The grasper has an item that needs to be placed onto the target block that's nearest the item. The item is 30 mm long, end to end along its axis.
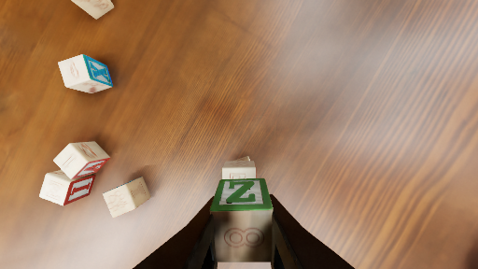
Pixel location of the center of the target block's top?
(239, 184)

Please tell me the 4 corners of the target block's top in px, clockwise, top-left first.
(221, 167), (256, 167), (256, 200), (222, 200)

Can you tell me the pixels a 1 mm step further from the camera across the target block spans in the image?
1.1

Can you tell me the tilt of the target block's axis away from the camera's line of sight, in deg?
20°

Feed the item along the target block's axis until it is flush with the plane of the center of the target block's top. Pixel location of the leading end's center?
(243, 183)

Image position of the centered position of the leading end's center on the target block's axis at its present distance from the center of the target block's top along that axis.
(237, 199)

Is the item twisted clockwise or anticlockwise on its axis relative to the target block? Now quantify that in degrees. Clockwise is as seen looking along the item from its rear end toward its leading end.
Anticlockwise, 2°

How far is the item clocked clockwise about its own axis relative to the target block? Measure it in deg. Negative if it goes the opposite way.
-2

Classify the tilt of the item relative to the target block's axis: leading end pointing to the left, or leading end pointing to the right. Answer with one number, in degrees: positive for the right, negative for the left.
0

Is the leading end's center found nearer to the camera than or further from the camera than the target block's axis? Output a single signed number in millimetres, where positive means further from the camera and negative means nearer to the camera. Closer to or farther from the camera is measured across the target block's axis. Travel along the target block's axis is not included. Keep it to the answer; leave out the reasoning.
-1

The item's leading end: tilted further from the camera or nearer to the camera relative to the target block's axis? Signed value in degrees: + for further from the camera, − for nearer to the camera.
-10

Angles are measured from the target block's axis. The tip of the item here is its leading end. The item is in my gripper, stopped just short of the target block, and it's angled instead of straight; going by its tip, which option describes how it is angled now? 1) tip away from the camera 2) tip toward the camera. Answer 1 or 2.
2
